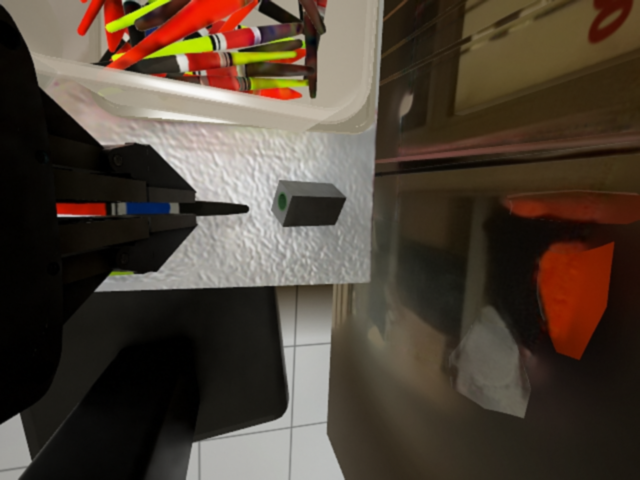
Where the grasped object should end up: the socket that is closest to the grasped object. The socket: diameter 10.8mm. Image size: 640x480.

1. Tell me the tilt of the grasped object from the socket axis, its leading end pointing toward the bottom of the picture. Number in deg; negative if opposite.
0
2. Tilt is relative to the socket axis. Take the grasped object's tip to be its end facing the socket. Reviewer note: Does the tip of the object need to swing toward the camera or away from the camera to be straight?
The tip needs to swing 4° toward the camera.
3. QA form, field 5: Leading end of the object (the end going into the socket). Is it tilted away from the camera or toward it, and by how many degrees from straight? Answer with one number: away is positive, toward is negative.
4°
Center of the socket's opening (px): (282, 201)
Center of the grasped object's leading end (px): (248, 208)
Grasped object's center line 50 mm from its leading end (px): (161, 208)
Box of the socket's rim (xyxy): [278, 193, 286, 209]
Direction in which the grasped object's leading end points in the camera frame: [0.76, -0.06, 0.64]
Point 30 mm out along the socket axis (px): (239, 200)
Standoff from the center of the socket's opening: 24.3 mm
